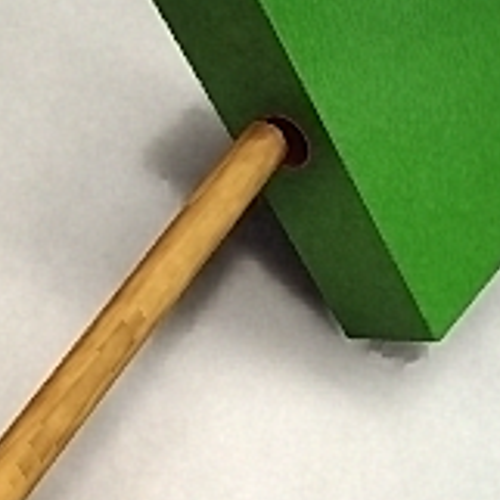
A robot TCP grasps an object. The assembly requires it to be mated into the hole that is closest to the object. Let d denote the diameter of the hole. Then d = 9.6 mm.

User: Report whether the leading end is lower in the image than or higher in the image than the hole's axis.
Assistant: higher
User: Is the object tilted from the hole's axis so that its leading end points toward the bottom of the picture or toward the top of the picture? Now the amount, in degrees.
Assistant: up, 7 deg
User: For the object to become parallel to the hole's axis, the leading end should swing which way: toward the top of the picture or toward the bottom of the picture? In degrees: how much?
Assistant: down, 7 deg
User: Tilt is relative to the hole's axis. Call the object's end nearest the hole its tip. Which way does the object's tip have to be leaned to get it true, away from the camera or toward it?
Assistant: Toward
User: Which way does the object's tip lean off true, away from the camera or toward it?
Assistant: Away
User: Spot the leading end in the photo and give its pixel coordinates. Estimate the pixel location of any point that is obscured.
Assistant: (269, 136)
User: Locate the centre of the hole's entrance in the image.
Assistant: (284, 141)
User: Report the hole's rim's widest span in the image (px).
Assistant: 58 px
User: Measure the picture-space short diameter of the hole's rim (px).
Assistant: 38 px
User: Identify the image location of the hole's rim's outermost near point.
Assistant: (298, 128)
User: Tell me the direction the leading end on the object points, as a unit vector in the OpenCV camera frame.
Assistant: [0.56, -0.76, 0.34]
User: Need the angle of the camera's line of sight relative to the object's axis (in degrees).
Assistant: 50 deg
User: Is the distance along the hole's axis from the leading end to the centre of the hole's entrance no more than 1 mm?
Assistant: yes
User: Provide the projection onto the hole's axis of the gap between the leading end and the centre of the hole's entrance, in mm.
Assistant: 1 mm
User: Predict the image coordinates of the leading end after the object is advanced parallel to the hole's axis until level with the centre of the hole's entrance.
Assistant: (272, 134)
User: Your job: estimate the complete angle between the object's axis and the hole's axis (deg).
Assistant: 7 deg
